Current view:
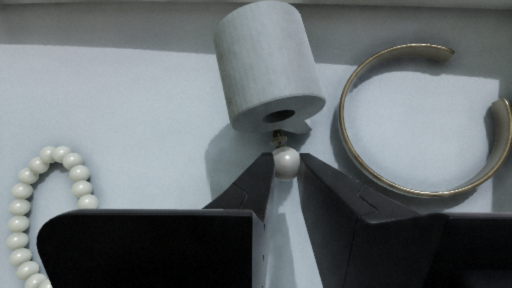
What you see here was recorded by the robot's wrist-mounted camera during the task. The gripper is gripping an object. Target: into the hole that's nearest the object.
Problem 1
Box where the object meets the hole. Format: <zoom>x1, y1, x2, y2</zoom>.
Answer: <zoom>200, 90, 320, 210</zoom>
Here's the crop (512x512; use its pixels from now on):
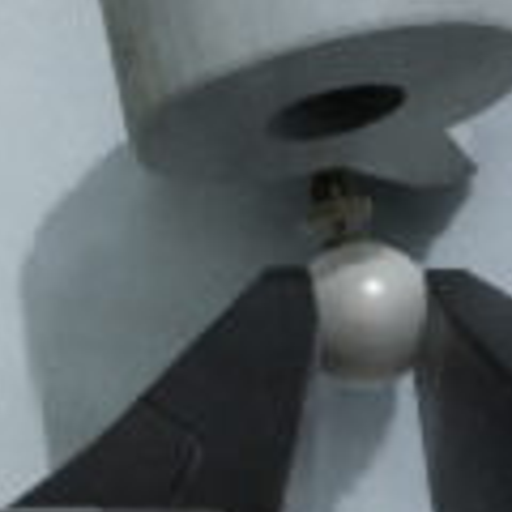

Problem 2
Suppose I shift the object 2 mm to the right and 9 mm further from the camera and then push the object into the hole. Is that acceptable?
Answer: Not yet. That move goes the wrong way. Swing the object's back end 4 deg further from the camera, pivoting on its leading end. Shift the object 2 mm to the right and 9 mm nearer to the camera. Then slide it straight in.

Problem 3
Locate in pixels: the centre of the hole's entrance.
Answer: (334, 113)

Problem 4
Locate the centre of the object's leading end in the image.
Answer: (324, 172)

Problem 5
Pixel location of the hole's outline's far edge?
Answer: (338, 134)

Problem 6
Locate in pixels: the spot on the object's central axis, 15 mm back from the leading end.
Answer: (366, 325)

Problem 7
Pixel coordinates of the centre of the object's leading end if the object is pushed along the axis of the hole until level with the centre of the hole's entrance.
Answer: (318, 149)

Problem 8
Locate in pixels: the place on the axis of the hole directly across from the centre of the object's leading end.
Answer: (340, 139)

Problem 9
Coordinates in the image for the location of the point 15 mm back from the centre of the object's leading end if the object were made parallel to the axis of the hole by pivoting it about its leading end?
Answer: (363, 327)
